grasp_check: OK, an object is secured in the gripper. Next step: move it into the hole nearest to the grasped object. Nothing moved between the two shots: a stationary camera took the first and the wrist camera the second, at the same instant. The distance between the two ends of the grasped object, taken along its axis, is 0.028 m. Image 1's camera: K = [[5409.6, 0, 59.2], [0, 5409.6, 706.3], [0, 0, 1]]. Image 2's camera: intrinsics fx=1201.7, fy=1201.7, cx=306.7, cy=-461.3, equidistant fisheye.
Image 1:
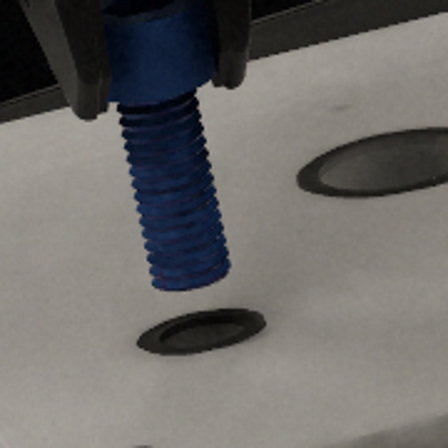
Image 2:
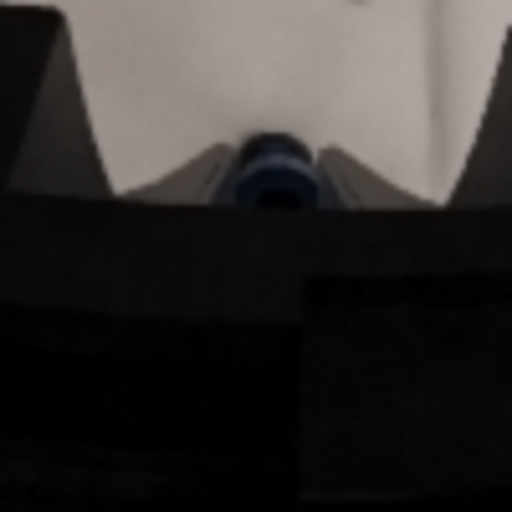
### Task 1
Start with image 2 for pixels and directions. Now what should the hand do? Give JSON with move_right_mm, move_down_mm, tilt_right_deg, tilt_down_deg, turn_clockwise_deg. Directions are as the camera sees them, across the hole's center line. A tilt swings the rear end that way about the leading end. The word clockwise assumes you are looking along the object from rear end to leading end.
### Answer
{"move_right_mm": -0.3, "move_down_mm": 1.7, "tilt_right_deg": 1, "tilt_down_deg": 1, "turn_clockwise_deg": 0}
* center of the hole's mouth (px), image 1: (202, 331)
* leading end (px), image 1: (191, 278)
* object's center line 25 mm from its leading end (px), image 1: (151, 37)
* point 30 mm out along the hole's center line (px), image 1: (148, 44)
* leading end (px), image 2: (277, 168)
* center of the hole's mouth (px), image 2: (275, 170)
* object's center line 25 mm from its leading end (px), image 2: (275, 203)
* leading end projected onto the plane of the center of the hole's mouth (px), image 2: (277, 160)
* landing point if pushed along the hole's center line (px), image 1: (202, 337)
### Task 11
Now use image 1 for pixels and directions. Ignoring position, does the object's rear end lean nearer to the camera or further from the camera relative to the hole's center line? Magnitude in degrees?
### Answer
nearer, 1°
